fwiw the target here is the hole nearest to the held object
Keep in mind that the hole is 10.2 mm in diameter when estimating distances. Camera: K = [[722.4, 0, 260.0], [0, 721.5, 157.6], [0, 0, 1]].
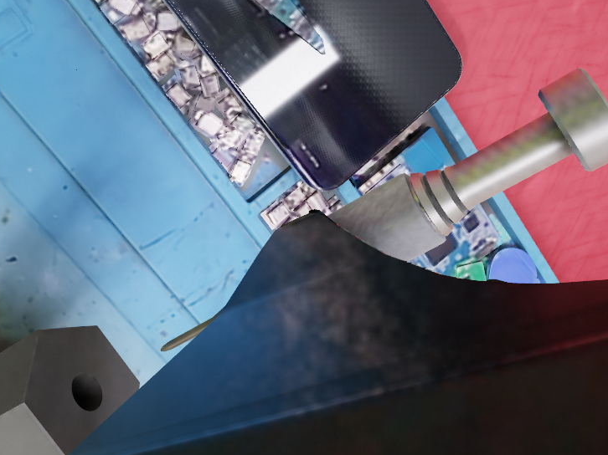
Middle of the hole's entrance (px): (87, 391)
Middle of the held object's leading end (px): (161, 350)
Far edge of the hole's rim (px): (99, 384)
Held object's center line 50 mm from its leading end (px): (339, 253)
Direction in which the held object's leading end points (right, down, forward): [-0.80, 0.50, 0.33]
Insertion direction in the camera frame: [-0.77, 0.49, 0.41]
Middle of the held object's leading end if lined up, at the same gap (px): (173, 345)
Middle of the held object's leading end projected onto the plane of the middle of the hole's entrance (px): (74, 397)
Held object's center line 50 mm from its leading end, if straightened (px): (333, 257)
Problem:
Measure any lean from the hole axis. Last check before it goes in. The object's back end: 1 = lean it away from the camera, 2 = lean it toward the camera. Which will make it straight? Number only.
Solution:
2
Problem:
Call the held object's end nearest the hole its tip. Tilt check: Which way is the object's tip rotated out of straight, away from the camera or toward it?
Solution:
The tip is rotated 5° toward the camera.
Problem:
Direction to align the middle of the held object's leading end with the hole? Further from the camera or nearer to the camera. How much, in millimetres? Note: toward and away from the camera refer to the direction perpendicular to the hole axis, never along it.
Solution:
Further, 5 mm
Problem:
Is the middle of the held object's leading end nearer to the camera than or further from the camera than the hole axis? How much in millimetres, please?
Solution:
Nearer, 5 mm
